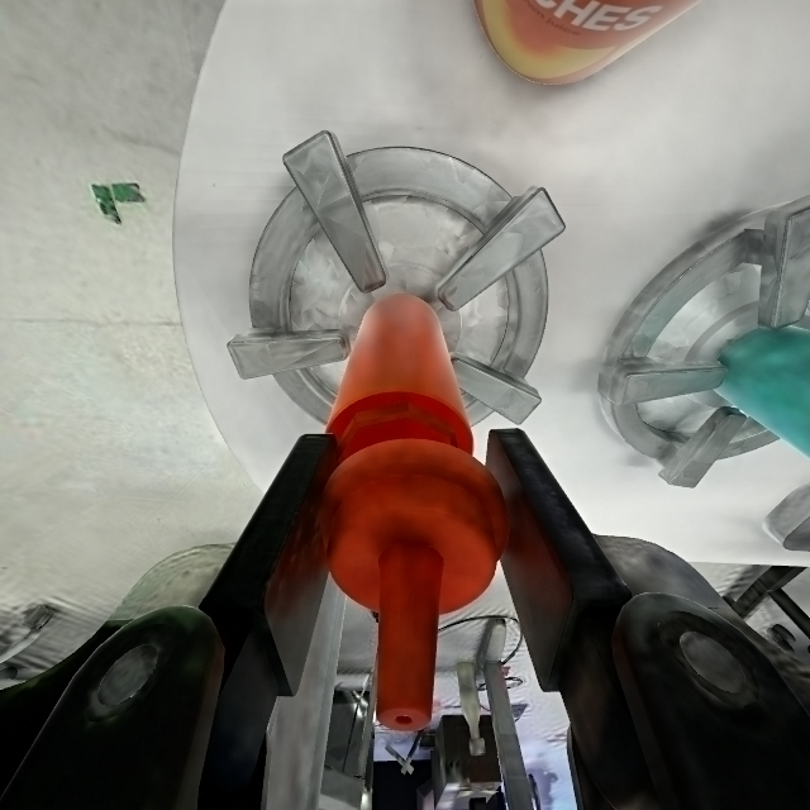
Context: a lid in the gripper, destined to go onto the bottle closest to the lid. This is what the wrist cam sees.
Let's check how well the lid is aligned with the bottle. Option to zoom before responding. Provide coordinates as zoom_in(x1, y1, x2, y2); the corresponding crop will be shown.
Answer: zoom_in(160, 340, 630, 810)
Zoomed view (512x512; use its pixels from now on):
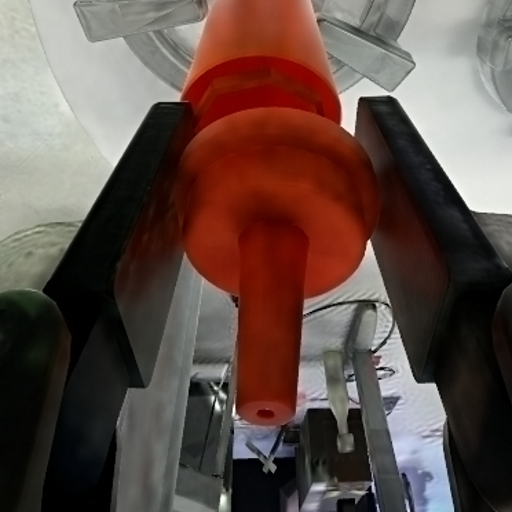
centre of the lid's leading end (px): (274, 188)
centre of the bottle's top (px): (259, 137)
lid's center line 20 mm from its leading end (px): (275, 302)
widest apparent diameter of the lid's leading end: 197 px
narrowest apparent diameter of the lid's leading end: 151 px
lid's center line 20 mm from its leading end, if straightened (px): (280, 313)
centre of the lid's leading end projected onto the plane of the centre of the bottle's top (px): (272, 143)
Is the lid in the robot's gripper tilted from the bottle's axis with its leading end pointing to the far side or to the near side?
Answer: far side
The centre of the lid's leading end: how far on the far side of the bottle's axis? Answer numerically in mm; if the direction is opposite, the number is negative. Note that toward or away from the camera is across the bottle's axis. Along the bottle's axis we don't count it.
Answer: 1.8
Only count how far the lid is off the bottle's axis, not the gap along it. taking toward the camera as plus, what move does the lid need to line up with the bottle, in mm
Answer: +1.8 mm
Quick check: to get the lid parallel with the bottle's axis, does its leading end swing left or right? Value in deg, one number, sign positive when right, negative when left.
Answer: -2.1
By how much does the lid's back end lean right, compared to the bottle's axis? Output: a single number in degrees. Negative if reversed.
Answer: -2.1
